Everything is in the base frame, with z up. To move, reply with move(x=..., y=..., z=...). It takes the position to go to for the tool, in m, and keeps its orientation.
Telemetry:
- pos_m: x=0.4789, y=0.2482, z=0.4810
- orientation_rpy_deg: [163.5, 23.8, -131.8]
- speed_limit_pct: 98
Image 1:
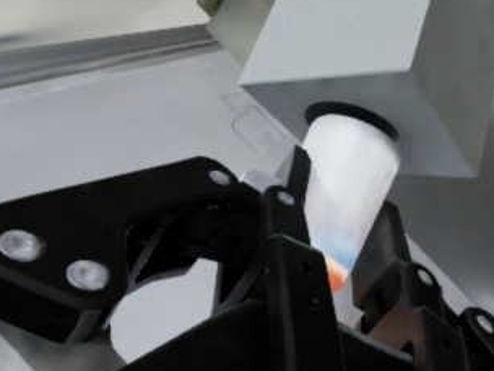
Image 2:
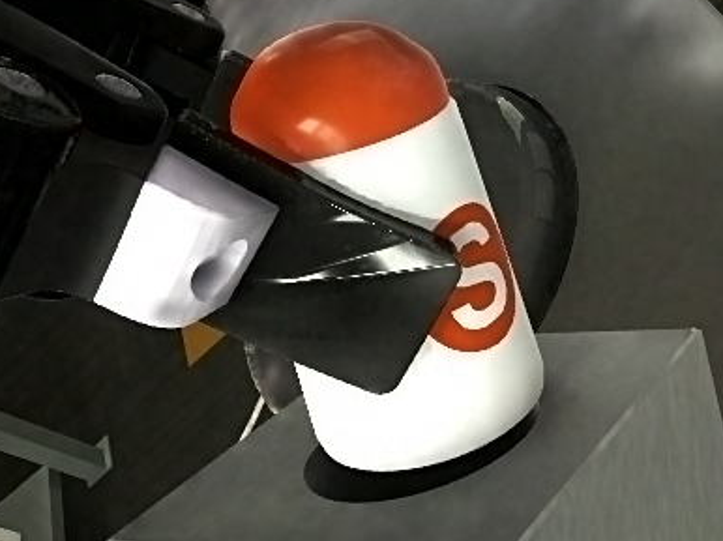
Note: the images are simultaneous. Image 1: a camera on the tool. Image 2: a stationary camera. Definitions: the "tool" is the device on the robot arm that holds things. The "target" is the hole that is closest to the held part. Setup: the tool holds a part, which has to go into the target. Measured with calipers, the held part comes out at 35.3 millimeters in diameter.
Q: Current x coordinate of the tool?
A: 0.4789
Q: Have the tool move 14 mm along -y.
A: move(x=0.4789, y=0.2342, z=0.4810)
